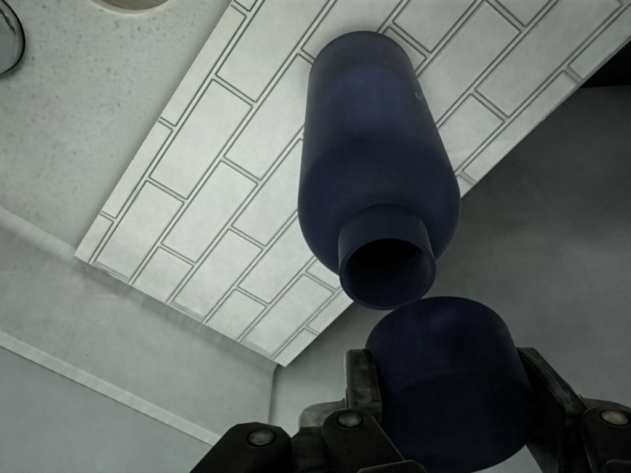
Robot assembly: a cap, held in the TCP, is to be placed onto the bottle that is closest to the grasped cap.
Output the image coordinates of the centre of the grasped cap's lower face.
(436,349)

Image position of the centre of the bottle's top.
(387,274)

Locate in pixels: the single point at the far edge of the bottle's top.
(394,310)

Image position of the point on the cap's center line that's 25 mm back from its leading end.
(452,420)

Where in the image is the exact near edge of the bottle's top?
(379,234)

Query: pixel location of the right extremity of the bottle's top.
(436,266)

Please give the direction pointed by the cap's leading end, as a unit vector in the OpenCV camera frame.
[0.01, -0.56, 0.83]

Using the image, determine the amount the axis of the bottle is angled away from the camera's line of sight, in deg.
38°

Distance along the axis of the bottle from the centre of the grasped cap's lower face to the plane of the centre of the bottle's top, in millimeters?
50.7 mm

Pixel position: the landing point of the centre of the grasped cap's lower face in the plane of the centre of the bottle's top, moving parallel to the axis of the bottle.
(414,249)

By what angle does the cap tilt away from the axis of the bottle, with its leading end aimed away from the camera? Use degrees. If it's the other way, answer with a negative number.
0

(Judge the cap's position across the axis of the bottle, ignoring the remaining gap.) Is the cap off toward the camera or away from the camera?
toward the camera
